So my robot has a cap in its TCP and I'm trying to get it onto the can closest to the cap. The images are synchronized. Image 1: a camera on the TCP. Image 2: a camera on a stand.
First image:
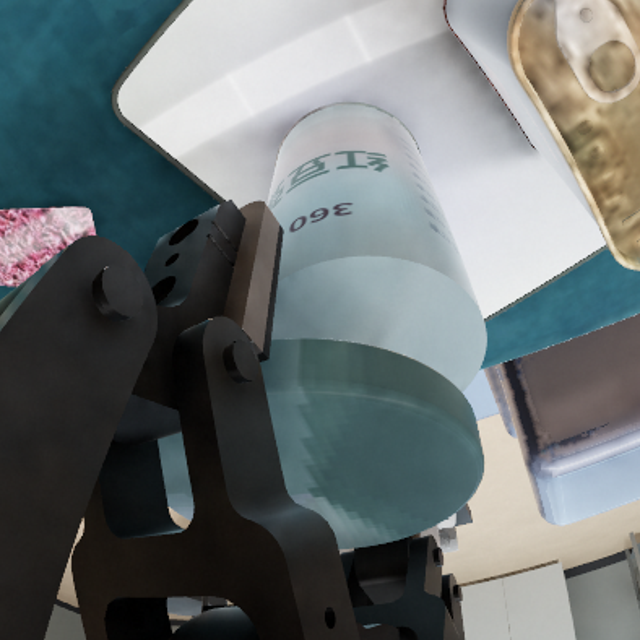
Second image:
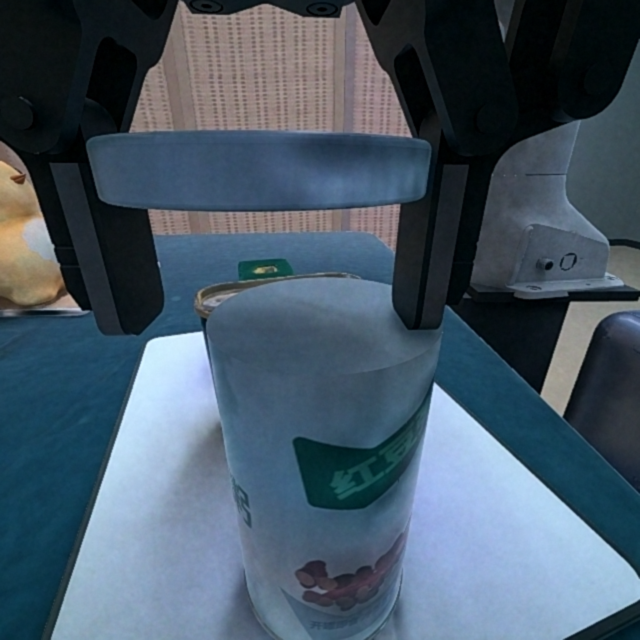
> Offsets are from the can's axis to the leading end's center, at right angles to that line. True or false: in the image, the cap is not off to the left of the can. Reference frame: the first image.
False

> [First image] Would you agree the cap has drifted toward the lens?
Yes
